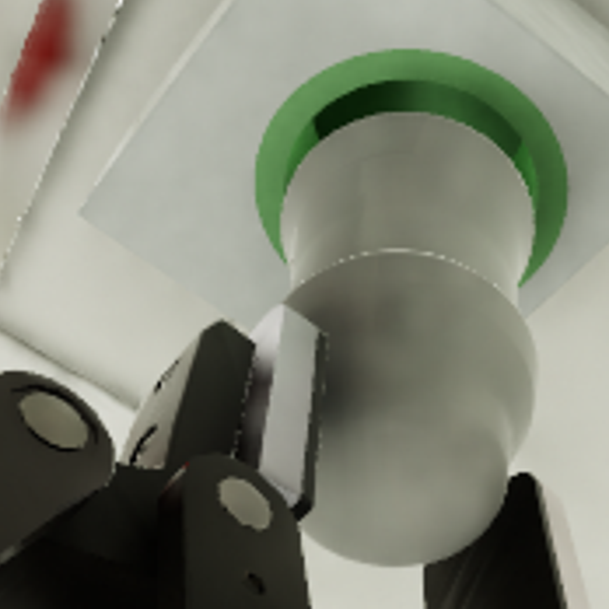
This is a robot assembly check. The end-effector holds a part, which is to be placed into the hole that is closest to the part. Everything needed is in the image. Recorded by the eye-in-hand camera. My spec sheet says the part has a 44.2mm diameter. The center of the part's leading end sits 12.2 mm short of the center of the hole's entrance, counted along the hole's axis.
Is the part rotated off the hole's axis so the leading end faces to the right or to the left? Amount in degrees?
left, 1°
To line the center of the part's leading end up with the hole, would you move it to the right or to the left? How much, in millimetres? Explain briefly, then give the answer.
Leading end at (407, 227), hole at (410, 195)
Gap along the axis ≈ 12.2 mm
Pushed straight in, it lands at (411, 192)
Its miss has a component of 0.5 px to the right
Scale that way ≈ 5.37 px/mm
Offset = 0.5 / 5.37 = 0.1 mm
Answer: left, 0.1 mm
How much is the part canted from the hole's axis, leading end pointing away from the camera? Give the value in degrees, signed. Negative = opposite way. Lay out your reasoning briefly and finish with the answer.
Leading end at (407, 227)
50 mm back along its center line: (397, 396)
If it were straight, that would be at (385, 419)
The difference has a component of 23.0 px nearer to the camera
At about 5.44 px/mm, that's 23.0 / 5.44 = 4.2 mm
Its back end leans asin(4.2 / 50) = 5° that way, so its leading end points further from the camera
Answer: 5
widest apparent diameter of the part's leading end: 250 px
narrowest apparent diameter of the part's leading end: 222 px
